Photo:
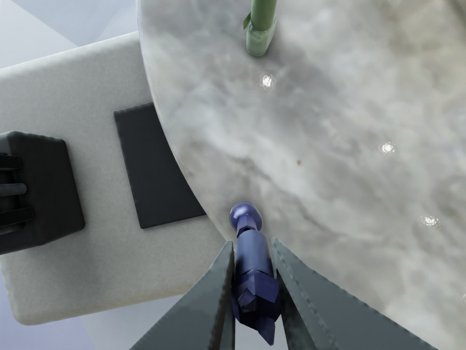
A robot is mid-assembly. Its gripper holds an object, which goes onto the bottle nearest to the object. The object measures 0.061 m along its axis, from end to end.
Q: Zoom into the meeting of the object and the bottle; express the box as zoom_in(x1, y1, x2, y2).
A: zoom_in(190, 210, 290, 310)
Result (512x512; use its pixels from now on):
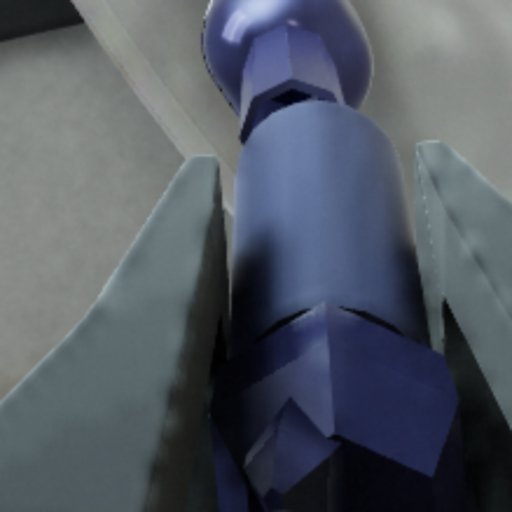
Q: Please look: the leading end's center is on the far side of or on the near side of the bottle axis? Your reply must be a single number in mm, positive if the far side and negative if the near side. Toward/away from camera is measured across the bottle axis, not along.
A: -0.7
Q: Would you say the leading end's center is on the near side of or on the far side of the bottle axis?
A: near side
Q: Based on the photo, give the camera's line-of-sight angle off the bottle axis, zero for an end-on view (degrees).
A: 17
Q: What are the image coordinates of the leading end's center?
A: x=318, y=178
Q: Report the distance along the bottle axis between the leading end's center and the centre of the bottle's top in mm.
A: 20.8 mm
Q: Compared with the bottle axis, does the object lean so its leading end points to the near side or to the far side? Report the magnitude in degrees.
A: 8° to the near side
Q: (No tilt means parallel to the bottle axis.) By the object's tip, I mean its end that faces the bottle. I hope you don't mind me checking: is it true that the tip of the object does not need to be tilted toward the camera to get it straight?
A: Yes
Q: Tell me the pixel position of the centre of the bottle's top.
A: x=295, y=134
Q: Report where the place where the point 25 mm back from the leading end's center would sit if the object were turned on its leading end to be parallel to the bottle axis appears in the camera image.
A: x=328, y=263
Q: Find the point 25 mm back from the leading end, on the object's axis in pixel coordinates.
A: x=326, y=296
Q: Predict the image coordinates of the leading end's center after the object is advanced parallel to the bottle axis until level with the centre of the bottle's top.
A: x=312, y=127
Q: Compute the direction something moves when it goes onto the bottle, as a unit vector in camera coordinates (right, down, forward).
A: [0.05, -0.03, 1.00]
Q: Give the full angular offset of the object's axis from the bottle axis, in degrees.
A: 8
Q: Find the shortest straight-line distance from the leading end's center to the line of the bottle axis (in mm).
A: 2.7
